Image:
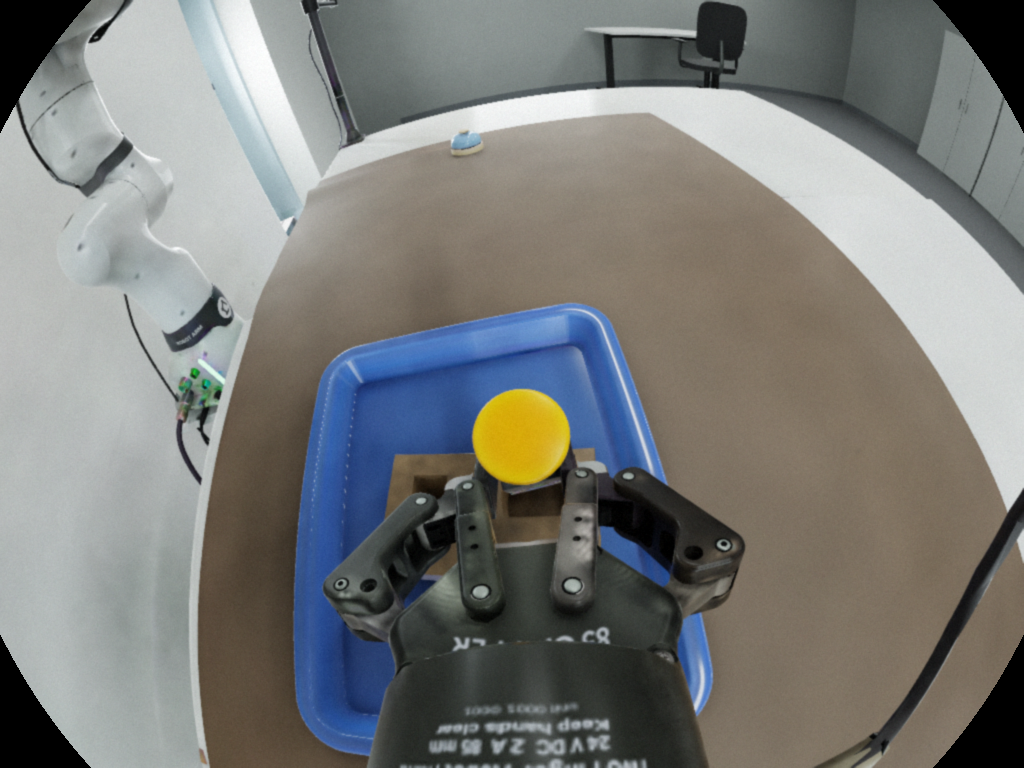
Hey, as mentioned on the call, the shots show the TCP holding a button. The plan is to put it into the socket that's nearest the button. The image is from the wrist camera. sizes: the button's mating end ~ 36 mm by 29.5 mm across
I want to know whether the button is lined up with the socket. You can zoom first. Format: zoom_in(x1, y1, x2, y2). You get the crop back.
zoom_in(420, 350, 670, 600)
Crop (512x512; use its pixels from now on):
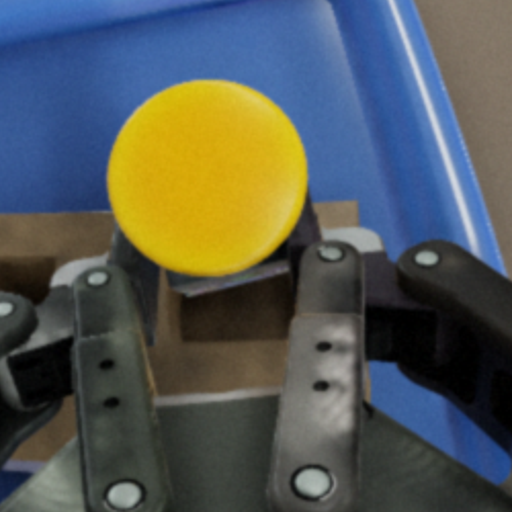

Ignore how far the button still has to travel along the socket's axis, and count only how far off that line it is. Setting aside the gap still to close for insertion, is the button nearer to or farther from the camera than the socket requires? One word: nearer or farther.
farther

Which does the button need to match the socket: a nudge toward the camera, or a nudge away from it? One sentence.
It needs a nudge toward the camera.

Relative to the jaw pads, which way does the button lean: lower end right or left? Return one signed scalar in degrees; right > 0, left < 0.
1

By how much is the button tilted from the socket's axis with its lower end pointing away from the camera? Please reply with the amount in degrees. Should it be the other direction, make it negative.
15

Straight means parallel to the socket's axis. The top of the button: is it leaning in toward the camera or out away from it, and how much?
In toward the camera, 15 degrees

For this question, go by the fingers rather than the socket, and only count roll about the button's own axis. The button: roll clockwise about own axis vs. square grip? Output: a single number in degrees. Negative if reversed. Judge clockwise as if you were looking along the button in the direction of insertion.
-8

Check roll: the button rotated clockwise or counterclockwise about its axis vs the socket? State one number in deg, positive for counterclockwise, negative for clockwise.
13

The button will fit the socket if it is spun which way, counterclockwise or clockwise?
clockwise
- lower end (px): x=232, y=235
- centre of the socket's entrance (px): x=231, y=288
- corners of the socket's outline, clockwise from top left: x=168, y=239, x=296, y=234, x=299, y=338, x=163, y=342
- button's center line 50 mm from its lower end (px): x=217, y=201
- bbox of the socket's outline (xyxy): [163, 234, 299, 342]
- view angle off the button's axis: 9°
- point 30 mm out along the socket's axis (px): x=220, y=251
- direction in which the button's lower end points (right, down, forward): [0.12, 0.35, 0.93]
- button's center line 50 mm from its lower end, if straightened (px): x=210, y=146
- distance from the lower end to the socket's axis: 6.7 mm
